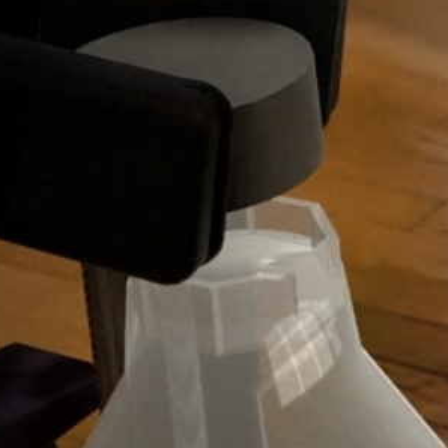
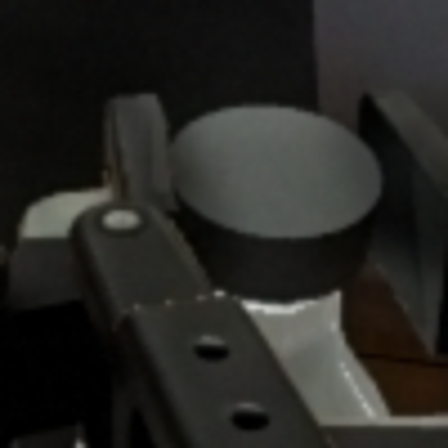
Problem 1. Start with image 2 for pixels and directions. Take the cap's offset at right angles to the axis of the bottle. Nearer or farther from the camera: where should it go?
farther

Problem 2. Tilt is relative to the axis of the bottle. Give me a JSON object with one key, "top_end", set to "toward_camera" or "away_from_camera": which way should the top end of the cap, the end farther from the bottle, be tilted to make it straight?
{"top_end": "away_from_camera"}
